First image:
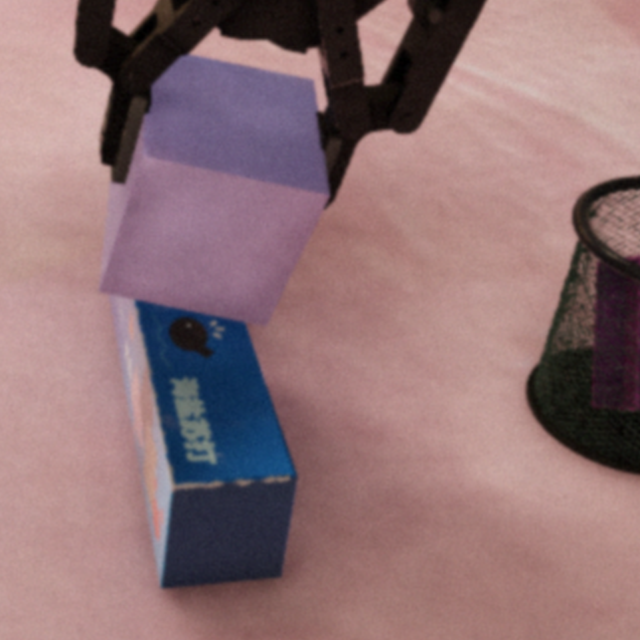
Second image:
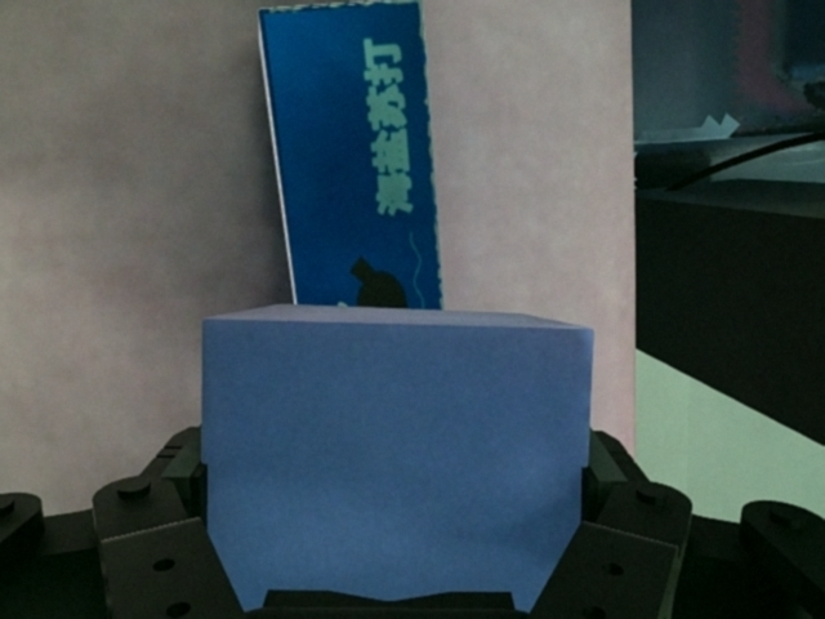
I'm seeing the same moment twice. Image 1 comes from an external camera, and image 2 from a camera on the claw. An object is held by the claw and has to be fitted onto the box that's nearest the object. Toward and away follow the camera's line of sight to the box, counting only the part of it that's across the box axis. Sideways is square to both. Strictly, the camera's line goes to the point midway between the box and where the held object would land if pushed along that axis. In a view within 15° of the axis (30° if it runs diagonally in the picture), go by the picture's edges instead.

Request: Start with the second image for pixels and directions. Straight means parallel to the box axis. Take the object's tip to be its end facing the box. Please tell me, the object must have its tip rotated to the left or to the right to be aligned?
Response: To the left.

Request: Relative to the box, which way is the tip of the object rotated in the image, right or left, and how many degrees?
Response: Right, 5.7 degrees

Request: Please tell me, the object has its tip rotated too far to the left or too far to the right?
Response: Too far to the right.

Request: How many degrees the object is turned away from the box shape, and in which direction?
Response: 8.5° clockwise

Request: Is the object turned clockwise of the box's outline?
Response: Yes.

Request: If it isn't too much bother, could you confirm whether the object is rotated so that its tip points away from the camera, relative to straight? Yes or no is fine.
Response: Yes

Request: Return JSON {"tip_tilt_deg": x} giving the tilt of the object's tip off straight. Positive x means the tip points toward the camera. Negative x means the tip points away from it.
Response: {"tip_tilt_deg": -15.3}

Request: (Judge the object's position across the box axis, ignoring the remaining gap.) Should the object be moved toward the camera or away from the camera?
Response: toward the camera

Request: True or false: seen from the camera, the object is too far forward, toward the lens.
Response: False
